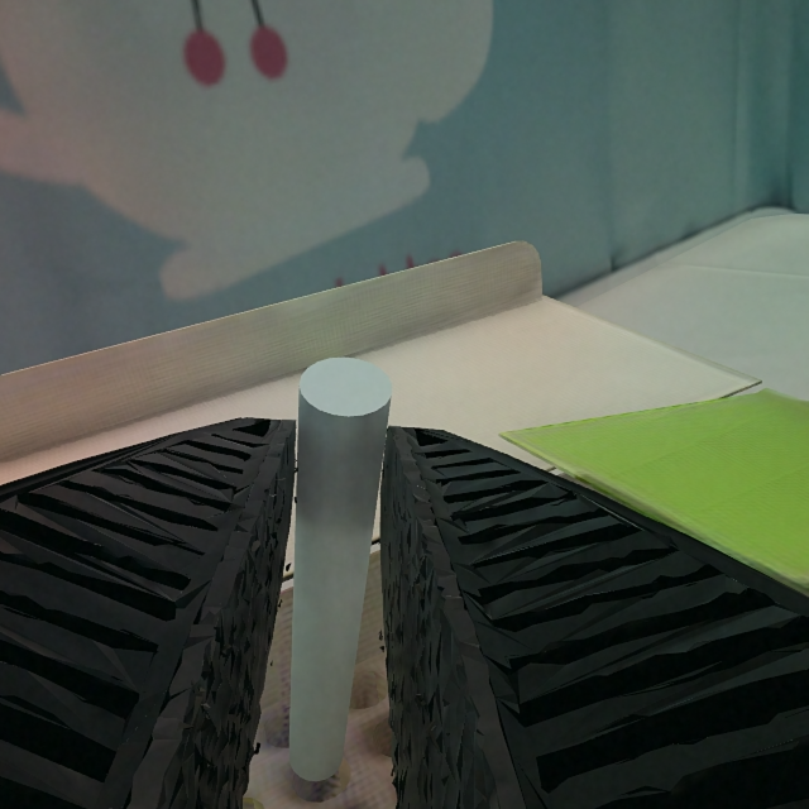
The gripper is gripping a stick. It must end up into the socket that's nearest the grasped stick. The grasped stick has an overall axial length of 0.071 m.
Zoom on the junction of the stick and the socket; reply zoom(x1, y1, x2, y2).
zoom(150, 469, 490, 809)
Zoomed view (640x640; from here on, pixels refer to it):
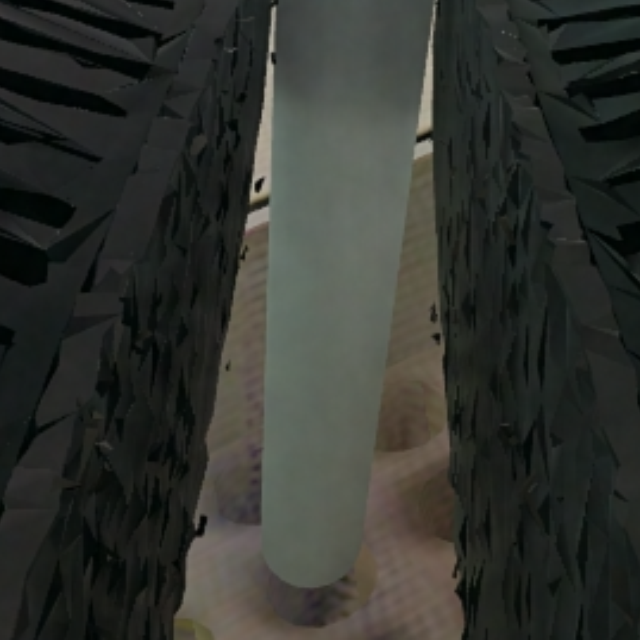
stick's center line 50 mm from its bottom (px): (345, 120)
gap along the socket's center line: 4.5 mm
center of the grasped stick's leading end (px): (311, 540)
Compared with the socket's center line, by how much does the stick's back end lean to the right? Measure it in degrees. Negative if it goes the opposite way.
8
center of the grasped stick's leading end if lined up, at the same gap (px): (314, 538)
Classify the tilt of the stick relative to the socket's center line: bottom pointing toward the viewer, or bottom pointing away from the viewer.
away
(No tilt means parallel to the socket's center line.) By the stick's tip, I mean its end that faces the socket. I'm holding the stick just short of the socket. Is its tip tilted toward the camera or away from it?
Away from the camera.
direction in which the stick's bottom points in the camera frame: [-0.11, 0.76, 0.64]
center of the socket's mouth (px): (322, 580)
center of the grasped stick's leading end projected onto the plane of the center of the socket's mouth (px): (320, 582)
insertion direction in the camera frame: [0.11, 0.91, 0.40]
